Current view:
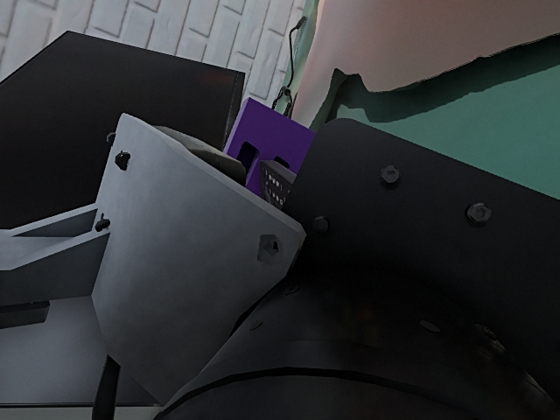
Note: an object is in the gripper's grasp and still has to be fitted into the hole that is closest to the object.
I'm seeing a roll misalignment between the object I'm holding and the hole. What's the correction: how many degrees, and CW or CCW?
28° CW
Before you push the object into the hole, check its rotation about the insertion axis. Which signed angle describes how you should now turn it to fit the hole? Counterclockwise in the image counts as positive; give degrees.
-28°
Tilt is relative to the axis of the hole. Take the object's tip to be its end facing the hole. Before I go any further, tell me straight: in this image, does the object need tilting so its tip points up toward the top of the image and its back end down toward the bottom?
No
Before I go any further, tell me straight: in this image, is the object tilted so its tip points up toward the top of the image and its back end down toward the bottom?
Yes
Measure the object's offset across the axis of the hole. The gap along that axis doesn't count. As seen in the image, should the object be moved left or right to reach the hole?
Right
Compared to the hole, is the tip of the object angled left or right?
Left.
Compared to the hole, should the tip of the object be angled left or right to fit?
Right.
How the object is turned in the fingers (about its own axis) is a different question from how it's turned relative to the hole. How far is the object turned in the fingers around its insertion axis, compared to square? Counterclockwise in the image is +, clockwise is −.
28°
